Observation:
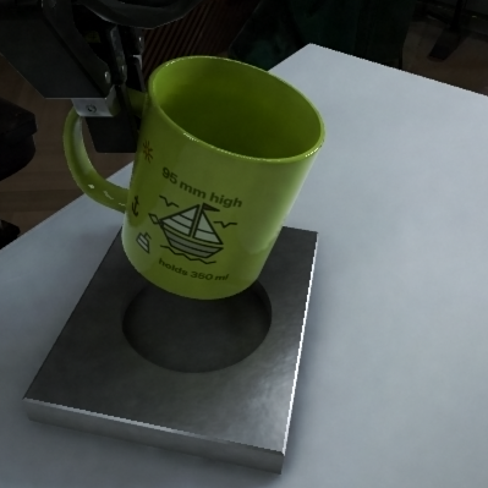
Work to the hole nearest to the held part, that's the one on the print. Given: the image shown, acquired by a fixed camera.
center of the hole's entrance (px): [197, 309]
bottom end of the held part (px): [194, 242]
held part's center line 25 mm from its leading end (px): [204, 212]
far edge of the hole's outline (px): [196, 257]
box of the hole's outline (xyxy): [120, 257, 271, 372]
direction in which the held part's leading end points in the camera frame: [-0.29, 0.69, 0.67]
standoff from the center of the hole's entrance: 24.4 mm
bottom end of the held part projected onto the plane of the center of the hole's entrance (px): [195, 272]
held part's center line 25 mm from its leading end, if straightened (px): [194, 209]
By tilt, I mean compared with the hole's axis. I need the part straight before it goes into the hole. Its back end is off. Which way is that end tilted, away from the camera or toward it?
Toward the camera.
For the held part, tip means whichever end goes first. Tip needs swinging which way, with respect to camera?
Toward the camera.
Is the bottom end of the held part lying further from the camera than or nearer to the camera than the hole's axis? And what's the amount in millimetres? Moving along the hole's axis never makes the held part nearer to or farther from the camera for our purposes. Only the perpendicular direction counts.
29.5 mm further
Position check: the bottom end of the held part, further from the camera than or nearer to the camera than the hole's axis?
further
